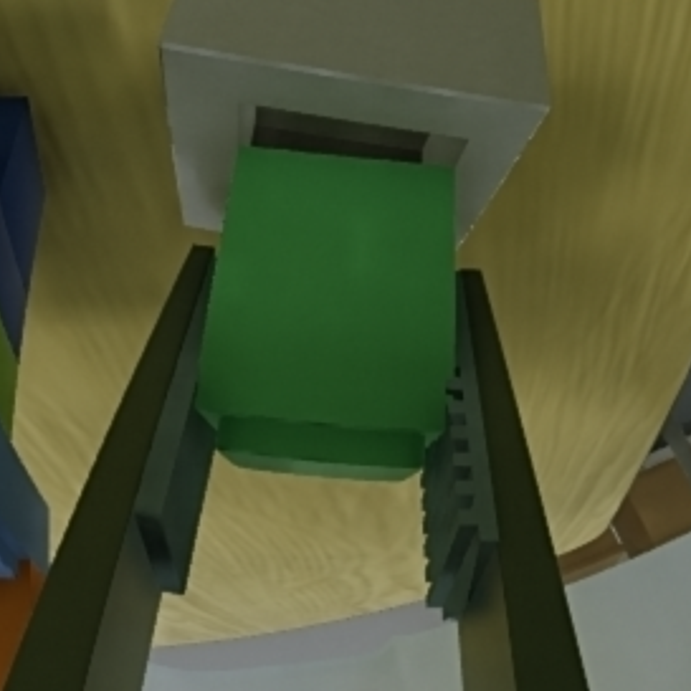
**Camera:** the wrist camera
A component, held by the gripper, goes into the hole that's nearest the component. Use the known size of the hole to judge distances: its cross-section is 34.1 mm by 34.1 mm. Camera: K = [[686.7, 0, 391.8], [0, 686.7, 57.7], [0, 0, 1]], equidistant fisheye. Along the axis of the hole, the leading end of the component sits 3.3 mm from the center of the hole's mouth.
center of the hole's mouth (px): [340, 178]
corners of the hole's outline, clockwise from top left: [237, 101], [469, 138], [418, 234], [237, 207]
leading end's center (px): [342, 205]

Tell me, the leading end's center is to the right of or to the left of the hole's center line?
right
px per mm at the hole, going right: 6.1

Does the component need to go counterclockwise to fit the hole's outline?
No

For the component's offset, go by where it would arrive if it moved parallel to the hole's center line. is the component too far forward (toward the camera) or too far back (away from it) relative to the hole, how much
too far back, 3 mm

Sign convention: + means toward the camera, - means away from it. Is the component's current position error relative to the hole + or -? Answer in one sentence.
The error is -.
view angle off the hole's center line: 60 deg
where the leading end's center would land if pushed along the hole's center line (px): [344, 188]
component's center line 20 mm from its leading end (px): [331, 320]
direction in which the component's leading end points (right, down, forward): [0.05, -0.77, 0.64]
